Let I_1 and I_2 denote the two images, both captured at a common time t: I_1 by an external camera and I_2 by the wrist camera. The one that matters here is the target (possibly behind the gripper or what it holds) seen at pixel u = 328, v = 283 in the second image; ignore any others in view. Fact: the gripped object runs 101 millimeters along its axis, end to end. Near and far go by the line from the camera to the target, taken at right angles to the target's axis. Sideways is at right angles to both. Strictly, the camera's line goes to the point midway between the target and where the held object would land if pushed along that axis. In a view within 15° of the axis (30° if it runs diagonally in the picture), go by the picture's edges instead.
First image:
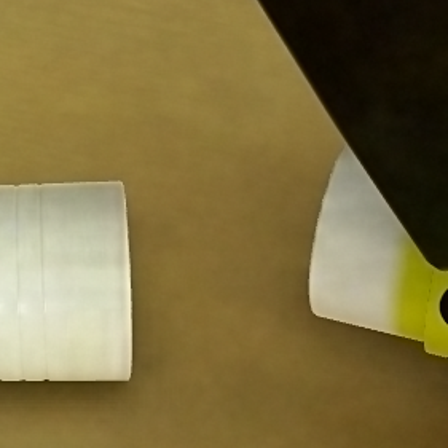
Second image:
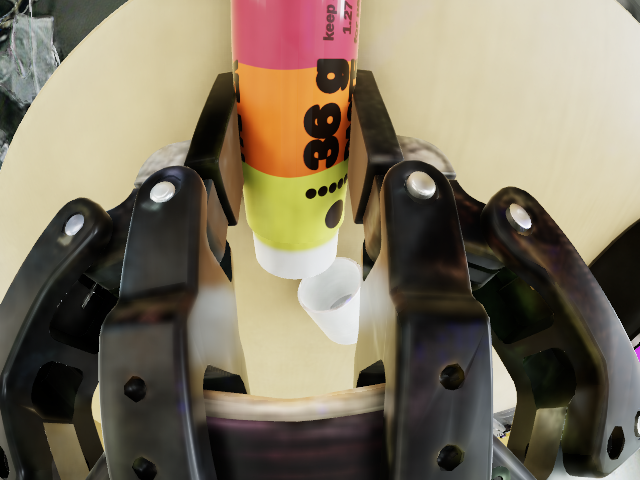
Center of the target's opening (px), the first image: (125, 280)
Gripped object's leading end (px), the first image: (337, 223)
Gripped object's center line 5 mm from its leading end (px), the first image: (374, 230)
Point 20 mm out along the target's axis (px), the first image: (266, 277)
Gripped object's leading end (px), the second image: (296, 250)
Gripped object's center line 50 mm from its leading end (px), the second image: (294, 95)
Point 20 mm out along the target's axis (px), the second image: (307, 251)
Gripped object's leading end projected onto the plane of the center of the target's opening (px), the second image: (330, 299)
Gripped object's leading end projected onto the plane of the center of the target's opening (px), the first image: (125, 229)

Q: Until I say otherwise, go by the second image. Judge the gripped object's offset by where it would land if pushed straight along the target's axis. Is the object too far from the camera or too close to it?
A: Too close to the camera, by 8.3 mm.

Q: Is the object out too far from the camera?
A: No

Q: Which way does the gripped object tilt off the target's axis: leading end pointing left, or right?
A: Left

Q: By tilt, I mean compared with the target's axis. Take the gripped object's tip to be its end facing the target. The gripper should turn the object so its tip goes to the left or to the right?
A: So the tip goes to the right.
